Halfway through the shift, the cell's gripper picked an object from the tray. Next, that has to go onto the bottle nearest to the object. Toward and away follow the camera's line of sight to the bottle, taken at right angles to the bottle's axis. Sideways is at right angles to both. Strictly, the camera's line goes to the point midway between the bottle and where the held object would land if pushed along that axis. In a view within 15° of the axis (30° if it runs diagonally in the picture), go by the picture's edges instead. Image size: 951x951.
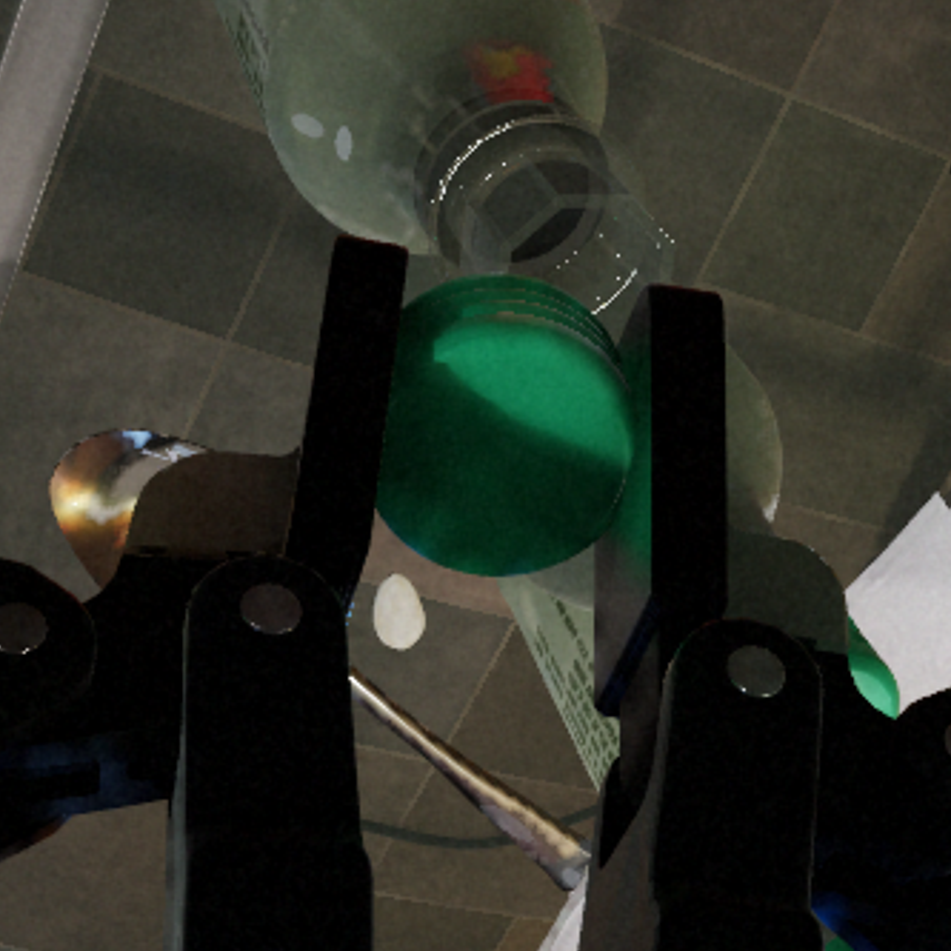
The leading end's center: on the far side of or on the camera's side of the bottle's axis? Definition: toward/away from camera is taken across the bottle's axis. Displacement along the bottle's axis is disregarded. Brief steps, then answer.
Leading end at (493, 391), bottle at (584, 281)
Gap along the axis ≈ 6.4 mm
Pushed straight on, it lands at (477, 363)
Its miss has a component of 10.4 px away from the camera
Scale that way ≈ 8.34 px/mm
Offset = 10.4 / 8.34 = 1.2 mm
Answer: far side
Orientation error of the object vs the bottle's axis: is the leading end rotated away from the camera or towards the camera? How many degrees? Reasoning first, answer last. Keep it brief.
If it were straight, the object would be seen about 32° from end-on
It's seen about 22° from end-on
Its back end leans 32 - 22 = 10° towards the camera, so its leading end points away from the camera
Answer: 10° away
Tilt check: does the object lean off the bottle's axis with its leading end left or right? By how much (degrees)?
7° right
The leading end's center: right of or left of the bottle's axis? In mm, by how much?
13.8 mm left
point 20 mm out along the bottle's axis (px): (649, 367)
